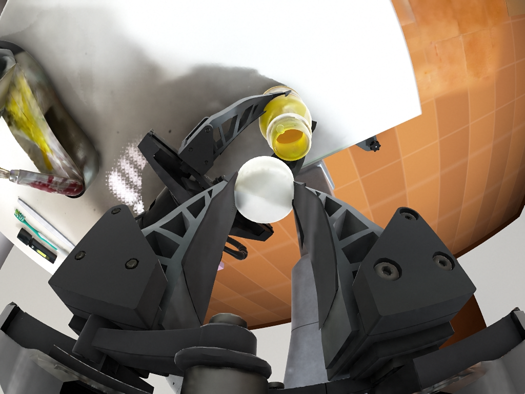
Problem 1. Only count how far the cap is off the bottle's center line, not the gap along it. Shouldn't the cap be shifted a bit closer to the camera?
Yes
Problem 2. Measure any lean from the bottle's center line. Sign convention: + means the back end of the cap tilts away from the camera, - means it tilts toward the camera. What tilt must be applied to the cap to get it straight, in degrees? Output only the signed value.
+13
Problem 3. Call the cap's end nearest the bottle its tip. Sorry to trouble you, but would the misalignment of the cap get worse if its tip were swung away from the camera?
Yes
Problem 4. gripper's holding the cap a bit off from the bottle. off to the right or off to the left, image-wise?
to the left
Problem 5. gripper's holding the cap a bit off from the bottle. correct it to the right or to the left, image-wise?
to the right
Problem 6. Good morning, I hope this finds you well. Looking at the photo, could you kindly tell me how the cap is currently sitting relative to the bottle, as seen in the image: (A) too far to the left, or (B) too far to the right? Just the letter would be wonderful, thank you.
A
